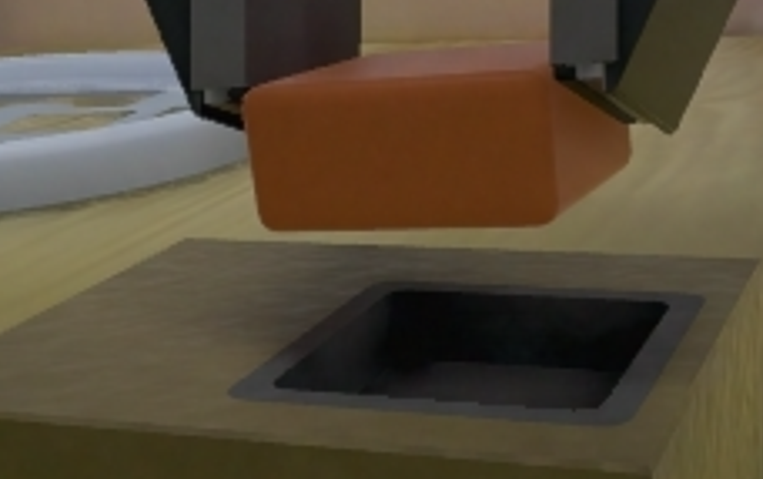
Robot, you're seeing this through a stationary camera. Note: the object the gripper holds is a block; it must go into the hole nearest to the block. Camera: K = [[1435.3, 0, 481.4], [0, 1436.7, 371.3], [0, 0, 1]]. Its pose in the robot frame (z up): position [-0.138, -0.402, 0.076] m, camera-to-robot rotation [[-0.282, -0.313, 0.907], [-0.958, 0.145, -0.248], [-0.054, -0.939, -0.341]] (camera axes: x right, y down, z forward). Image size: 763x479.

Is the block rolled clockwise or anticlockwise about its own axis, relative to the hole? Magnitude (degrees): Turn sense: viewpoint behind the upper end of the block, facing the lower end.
Clockwise, 1 degree

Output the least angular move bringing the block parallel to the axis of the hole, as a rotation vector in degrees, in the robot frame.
[2, -3, 0]

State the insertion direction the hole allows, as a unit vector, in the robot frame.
[0.00, 0.00, -1.00]

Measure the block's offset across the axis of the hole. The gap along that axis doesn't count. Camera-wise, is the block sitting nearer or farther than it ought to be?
farther

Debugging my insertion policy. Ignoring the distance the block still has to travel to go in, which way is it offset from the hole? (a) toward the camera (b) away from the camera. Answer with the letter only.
b

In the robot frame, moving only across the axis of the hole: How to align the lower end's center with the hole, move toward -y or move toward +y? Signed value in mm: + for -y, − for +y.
+0.6

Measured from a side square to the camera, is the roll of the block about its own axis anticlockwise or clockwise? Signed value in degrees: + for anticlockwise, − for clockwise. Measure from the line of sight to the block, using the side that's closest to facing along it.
-22

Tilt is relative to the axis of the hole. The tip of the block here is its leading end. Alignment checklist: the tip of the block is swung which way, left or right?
right

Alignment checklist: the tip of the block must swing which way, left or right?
left

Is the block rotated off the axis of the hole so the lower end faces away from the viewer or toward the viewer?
Toward

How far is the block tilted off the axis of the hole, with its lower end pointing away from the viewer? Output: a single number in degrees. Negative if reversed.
-3

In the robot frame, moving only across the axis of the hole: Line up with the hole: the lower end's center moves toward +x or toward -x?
-x

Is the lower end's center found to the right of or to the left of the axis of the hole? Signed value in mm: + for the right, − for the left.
-1.8
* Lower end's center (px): (455, 201)
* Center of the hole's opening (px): (482, 342)
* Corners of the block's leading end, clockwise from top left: (254, 237), (380, 177), (635, 168), (553, 231)
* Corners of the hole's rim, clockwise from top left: (264, 388), (393, 288), (673, 301), (598, 412)
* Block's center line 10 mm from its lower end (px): (445, 104)
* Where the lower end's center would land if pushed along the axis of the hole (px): (463, 329)
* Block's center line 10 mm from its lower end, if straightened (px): (450, 104)
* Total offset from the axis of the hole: 5.0 mm
